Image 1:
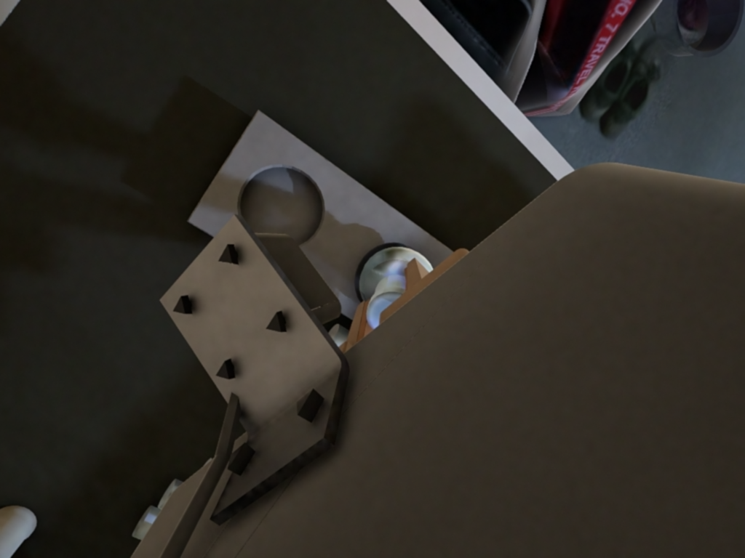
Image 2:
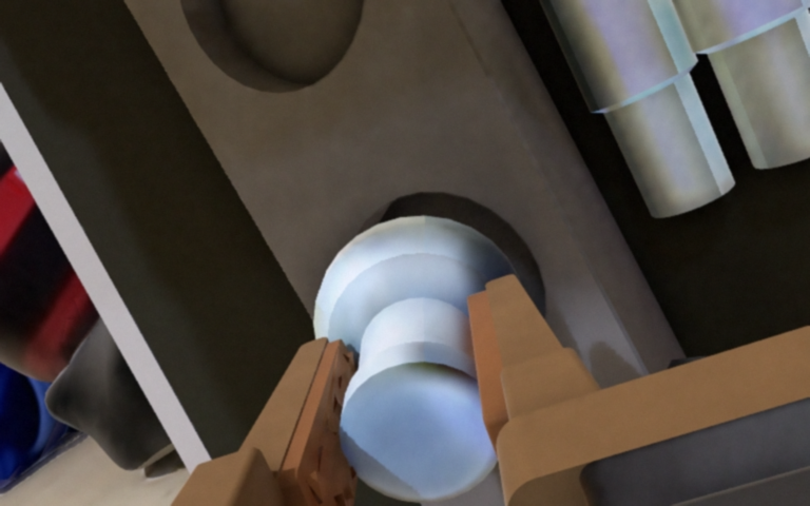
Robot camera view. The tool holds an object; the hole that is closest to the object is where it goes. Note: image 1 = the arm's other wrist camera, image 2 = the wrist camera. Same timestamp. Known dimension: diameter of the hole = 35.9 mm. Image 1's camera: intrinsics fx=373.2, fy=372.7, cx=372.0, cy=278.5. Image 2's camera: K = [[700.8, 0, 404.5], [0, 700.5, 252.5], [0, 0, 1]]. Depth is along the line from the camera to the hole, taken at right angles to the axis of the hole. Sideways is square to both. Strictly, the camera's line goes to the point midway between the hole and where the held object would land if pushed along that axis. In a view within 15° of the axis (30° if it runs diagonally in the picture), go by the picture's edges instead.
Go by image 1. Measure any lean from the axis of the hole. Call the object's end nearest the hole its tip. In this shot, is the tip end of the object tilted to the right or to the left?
It's tilted to the right.

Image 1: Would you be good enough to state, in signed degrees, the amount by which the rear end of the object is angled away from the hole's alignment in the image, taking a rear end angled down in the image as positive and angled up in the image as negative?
+10°

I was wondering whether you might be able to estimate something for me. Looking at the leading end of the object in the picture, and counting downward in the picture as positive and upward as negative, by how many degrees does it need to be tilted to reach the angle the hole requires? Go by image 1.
+10°
